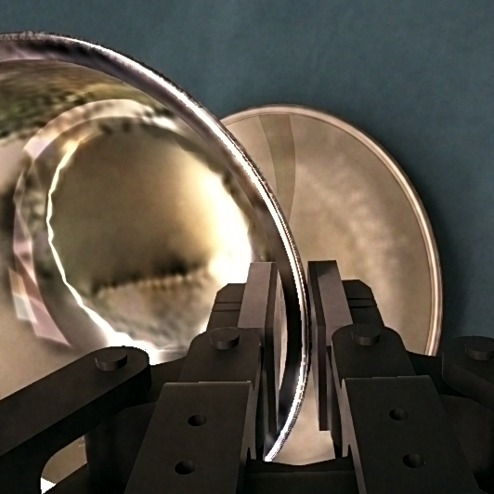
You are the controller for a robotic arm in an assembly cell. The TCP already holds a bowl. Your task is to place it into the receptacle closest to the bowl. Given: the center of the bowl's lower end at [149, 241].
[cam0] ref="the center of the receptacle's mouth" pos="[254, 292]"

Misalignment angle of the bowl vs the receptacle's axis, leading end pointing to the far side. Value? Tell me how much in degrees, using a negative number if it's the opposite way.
14
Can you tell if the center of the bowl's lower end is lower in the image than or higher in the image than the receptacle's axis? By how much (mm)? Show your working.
Leading end at [149, 241], receptacle at [254, 292]
Gap along the axis ≈ 44.0 mm
Pushed straight in, it lands at [235, 250]
Its miss has a component of 40.6 px toward the top of the picture
Scale that way ≈ 2.83 px/mm
Offset = 40.6 / 2.83 = 14.3 mm
=> Higher, 14.3 mm
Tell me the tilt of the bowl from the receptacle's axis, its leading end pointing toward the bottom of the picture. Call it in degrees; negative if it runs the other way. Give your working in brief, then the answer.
Leading end at [149, 241]
30 mm back along its center line: [91, 280]
If it were straight, that would be at [69, 233]
The difference has a component of 45.0 px toward the bottom of the picture
At about 3.79 px/mm, that's 45.0 / 3.79 = 11.9 mm
Its rear end leans asin(11.9 / 30) = 23° that way, so its leading end points toward the top of the picture
=> -23
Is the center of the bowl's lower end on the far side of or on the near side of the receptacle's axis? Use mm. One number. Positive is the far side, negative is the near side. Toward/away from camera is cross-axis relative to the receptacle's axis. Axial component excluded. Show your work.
Leading end at [149, 241], receptacle at [254, 292]
Gap along the axis ≈ 44.0 mm
Pushed straight in, it lands at [235, 250]
Its miss has a component of 21.5 px to the far side
Scale that way ≈ 2.28 px/mm
Offset = 21.5 / 2.28 = 9.4 mm
=> 9.4
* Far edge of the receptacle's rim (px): [123, 282]
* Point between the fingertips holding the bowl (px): [294, 311]
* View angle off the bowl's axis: 36°
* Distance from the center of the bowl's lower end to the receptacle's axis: 17.2 mm
